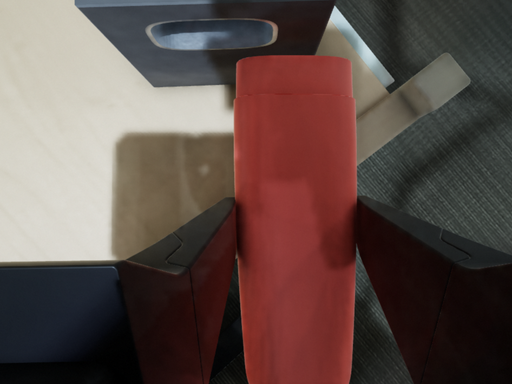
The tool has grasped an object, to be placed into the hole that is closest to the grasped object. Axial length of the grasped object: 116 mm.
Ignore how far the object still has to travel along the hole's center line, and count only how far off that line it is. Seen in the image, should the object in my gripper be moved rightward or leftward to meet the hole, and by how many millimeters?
Leftward, 28.1 mm

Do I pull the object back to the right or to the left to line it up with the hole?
left

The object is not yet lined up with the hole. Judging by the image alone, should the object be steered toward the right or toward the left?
Toward the left

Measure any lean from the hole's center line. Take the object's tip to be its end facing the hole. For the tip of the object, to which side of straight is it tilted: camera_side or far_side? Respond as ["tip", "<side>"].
["tip", "far_side"]

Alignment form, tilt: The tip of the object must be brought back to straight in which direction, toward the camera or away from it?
The tip must be brought back 2° toward the camera.

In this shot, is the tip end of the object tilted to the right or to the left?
It's tilted to the right.
